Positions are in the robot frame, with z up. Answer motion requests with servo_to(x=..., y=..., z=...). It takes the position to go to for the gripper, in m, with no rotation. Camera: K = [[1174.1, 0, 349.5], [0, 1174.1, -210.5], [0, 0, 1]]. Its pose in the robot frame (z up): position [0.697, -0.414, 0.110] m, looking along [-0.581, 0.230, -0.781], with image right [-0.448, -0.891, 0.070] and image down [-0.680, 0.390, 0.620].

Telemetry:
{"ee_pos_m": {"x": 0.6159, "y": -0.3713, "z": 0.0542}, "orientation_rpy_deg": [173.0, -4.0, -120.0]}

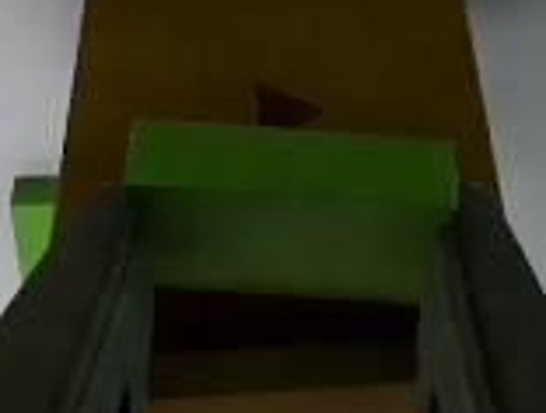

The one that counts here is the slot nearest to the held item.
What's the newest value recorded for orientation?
[173.0, -4.0, -120.0]
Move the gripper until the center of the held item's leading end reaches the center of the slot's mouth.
servo_to(x=0.6121, y=-0.3687, z=0.0540)
